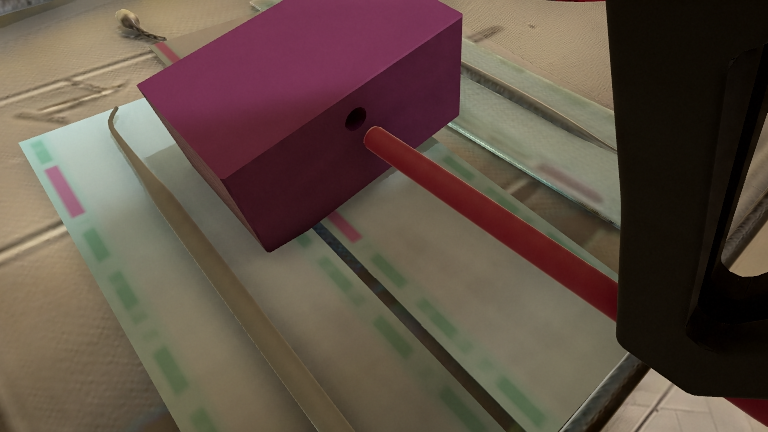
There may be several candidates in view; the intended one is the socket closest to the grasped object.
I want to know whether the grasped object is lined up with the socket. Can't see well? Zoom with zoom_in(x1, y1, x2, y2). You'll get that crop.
zoom_in(290, 80, 460, 250)
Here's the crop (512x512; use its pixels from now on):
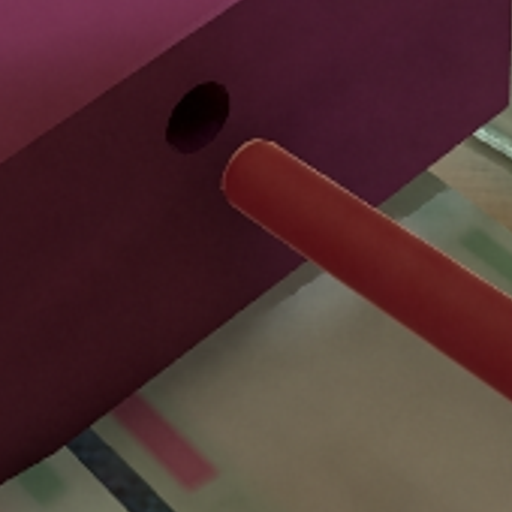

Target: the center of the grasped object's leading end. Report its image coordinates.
[242, 167]

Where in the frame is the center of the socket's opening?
[198, 118]

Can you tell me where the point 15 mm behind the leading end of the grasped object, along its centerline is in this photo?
[400, 273]

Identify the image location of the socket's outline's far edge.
[218, 134]

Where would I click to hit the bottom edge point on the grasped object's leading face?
[221, 198]

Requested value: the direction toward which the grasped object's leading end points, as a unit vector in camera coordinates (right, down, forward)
[-0.75, -0.56, 0.37]

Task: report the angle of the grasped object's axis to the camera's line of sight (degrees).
62 deg

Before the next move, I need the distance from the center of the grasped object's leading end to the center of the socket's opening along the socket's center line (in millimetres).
8 mm

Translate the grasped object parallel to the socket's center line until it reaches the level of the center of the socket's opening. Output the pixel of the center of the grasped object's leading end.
[173, 111]

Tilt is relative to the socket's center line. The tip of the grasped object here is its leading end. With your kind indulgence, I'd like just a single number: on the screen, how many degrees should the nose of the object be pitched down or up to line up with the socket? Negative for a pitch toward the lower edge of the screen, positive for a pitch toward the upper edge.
+4°

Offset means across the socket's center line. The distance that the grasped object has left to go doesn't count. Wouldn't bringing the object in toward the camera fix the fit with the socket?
No

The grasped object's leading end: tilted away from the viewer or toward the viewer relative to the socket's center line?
Toward

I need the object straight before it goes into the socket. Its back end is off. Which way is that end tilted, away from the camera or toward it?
Away from the camera.
